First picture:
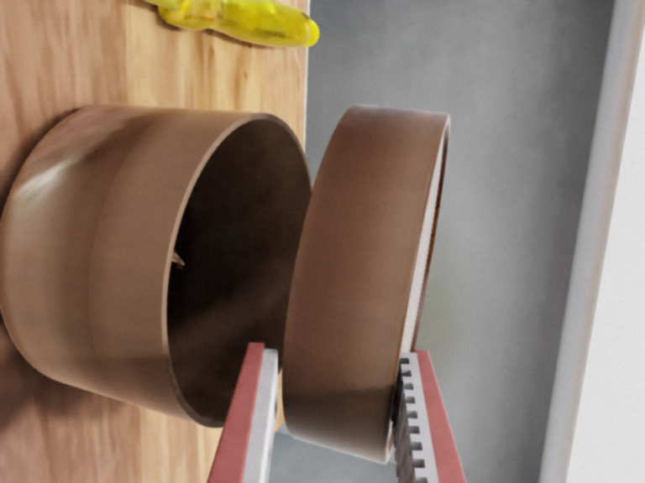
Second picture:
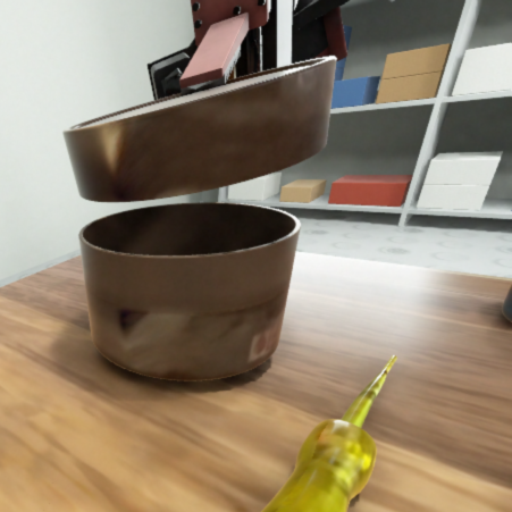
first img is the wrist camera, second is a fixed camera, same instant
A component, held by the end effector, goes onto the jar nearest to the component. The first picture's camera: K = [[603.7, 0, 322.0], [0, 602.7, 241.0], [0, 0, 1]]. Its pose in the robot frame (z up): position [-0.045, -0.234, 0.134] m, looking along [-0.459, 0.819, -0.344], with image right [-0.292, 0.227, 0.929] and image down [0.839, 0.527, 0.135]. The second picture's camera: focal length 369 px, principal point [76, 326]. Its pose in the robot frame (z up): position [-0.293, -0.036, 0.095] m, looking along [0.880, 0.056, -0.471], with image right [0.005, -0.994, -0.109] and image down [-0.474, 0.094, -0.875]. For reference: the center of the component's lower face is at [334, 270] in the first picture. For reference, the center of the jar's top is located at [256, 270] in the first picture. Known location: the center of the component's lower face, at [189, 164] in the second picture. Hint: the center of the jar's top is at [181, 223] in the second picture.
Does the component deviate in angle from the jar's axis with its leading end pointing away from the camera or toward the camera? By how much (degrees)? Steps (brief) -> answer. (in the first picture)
If it were straight, the component would be seen about 71° from end-on
It's seen about 79° from end-on
Its rear end leans 79 - 71 = 8° away from the camera, so its leading end points toward the camera
So: 8° toward

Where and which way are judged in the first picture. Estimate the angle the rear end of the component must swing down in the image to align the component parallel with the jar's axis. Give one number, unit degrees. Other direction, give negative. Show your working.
Leading end at [334, 270]
20 mm back along its center line: [401, 283]
If it were straight, that would be at [400, 281]
The difference has a component of 1.6 px down in the image
At about 3.47 px/mm, that's 1.6 / 3.47 = 0.5 mm
Its rear end leans asin(0.5 / 20) = 1° that way, so its leading end points up in the image
So: -1

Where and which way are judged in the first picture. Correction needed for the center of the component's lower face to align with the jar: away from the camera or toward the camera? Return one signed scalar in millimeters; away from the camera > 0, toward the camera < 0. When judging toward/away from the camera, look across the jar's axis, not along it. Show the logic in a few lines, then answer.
The first picture: leading end at [334, 270], jar at [256, 270]
The second picture: leading end at [189, 164], jar at [181, 223]
Let g be the gap along the axis, d the offset away from the first picture's camera, and s the offset downward in the first picture
s ≈ -3.9 mm
In the first picture it looks 22.7 mm out along the axis: 0.9 g + 0.44 d = 22.7
In the second picture it looks 2.9 mm across the axis (right is positive): -0.77 d - 0.64 s = 2.9
Solving: g = 25.5 mm, d = -0.5 mm
So: 0.5
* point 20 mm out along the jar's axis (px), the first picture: [316, 280]
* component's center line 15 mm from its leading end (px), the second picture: [186, 126]
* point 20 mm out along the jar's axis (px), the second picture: [182, 178]
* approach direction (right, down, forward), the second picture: [0.11, 0.88, 0.47]
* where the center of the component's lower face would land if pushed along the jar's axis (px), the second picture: [187, 224]
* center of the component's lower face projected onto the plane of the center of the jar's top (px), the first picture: [258, 258]

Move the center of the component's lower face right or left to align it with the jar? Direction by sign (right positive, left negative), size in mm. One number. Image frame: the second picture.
-2.9
